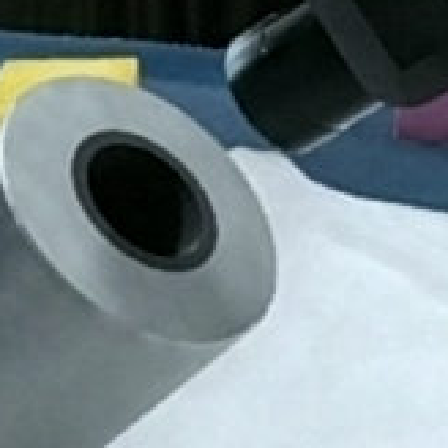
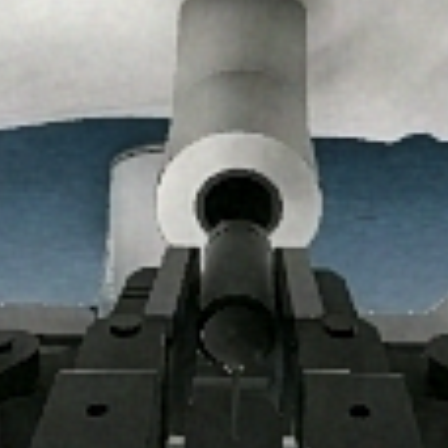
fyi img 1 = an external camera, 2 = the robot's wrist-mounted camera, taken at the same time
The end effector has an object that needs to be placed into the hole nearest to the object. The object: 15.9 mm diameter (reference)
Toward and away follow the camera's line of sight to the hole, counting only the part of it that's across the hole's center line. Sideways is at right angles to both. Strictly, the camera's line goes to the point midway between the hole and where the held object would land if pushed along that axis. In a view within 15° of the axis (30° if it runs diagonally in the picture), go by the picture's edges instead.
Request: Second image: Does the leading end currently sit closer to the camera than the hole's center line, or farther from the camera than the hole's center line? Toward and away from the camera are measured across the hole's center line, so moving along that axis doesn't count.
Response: closer
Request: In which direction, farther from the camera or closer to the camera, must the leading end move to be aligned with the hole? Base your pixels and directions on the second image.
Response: farther
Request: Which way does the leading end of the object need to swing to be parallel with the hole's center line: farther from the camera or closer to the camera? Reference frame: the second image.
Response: closer
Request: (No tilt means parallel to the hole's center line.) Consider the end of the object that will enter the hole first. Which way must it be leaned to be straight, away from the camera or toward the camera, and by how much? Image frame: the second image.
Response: Toward the camera, 12.0°
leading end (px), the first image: (270, 95)
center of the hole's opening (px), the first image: (146, 198)
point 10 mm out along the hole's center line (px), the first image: (186, 155)
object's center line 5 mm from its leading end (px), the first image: (302, 75)
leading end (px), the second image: (238, 250)
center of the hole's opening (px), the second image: (238, 208)
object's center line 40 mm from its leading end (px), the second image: (236, 325)
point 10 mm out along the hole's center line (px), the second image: (238, 226)
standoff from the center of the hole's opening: 25.5 mm
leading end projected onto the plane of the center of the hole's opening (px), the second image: (239, 200)
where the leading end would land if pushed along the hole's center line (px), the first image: (157, 212)
